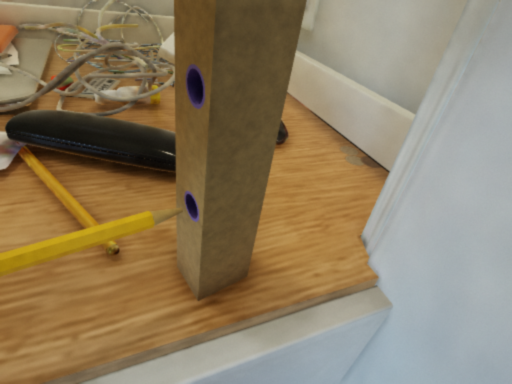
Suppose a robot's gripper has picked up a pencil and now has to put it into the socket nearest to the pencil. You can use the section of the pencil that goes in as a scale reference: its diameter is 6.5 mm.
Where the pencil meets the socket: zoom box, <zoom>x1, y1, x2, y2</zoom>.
<zoom>120, 170, 220, 270</zoom>
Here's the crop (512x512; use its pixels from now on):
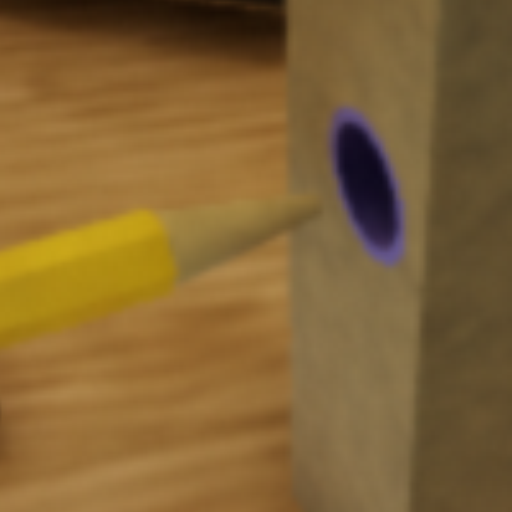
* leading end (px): (318, 203)
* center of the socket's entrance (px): (366, 186)
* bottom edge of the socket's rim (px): (386, 250)
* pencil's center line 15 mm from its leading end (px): (156, 252)
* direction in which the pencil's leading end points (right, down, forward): [0.79, -0.25, 0.56]
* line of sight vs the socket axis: 70°
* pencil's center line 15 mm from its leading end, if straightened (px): (155, 254)
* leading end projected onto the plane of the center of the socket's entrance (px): (357, 190)
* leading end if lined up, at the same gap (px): (326, 198)
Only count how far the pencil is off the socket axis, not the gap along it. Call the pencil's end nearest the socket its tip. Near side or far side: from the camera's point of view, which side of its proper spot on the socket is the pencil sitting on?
Far side
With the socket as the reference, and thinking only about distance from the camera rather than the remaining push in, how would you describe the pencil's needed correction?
Closer to the camera
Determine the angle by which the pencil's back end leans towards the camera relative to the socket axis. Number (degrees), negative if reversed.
1
